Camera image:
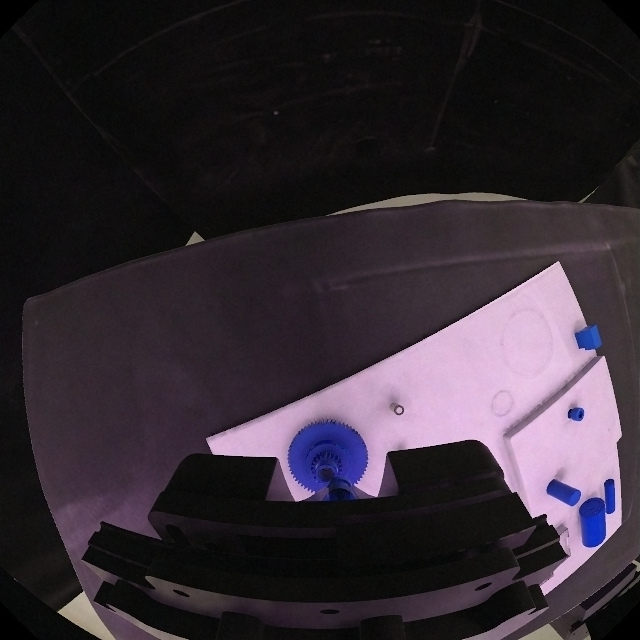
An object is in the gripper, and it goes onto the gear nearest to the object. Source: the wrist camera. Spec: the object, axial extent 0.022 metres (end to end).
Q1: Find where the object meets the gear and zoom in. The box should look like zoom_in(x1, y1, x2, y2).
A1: zoom_in(300, 440, 400, 540)
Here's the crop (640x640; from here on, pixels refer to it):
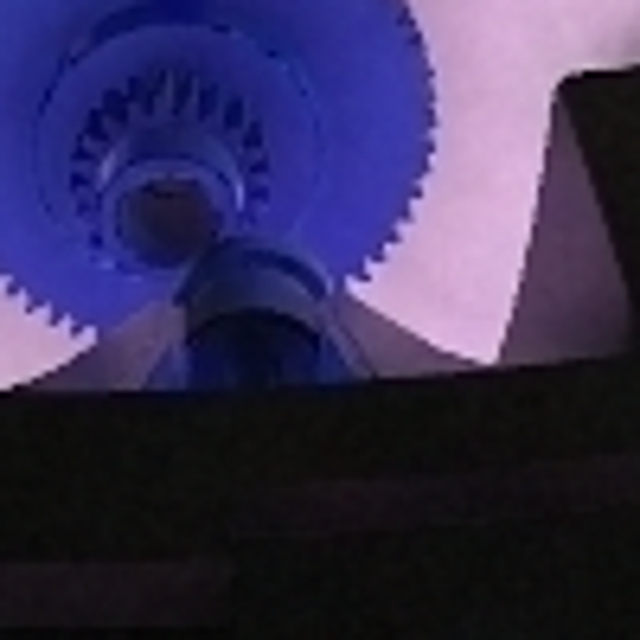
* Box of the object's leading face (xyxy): [171, 231, 333, 368]
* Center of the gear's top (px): (167, 220)
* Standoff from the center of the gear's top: 26.0 mm
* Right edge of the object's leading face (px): (333, 300)
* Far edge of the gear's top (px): (167, 286)

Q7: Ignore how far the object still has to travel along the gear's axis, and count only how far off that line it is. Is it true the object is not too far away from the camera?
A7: Yes

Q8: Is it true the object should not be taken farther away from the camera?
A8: No
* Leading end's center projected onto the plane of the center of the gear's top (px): (246, 204)
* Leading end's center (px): (252, 301)
